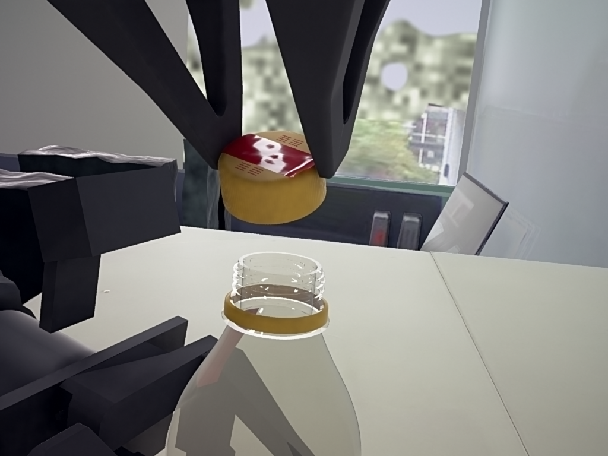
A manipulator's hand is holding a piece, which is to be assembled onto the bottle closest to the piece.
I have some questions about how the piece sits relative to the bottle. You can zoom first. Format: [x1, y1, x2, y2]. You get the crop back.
[160, 70, 370, 280]
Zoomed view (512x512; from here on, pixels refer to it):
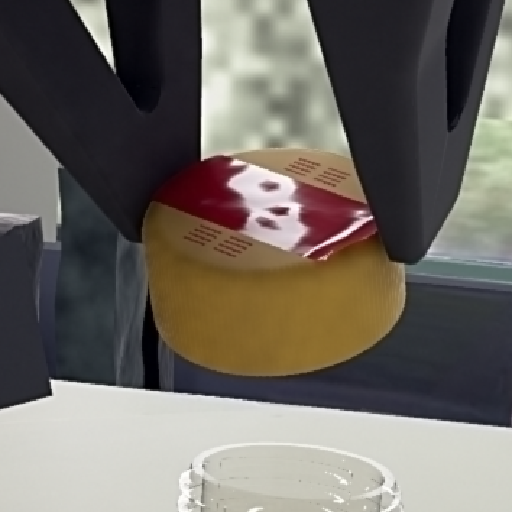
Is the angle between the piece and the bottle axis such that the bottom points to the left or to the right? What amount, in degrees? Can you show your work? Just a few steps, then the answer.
Bottom at (279, 299)
10 mm back along its center line: (271, 227)
If it were straight, that would be at (285, 215)
The difference has a component of 12.8 px to the left
At about 8.71 px/mm, that's 12.8 / 8.71 = 1.5 mm
Its upper end leans asin(1.5 / 10) = 9° that way, so its bottom points to the right
Final answer: 9° right
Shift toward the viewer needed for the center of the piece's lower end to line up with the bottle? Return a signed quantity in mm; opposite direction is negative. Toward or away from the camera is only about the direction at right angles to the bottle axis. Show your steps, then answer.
Bottom at (279, 299), bottle at (294, 469)
Gap along the axis ≈ 20.4 mm
Pushed straight on, it lands at (267, 465)
Its miss has a component of 2.2 px away from the viewer
Scale that way ≈ 2.35 px/mm
Offset = 2.2 / 2.35 = 0.9 mm
Final answer: 0.9
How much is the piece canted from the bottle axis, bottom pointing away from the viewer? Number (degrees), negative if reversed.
25
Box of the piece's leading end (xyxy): [153, 232, 404, 376]
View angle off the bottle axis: 74°
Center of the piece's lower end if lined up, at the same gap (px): (306, 303)
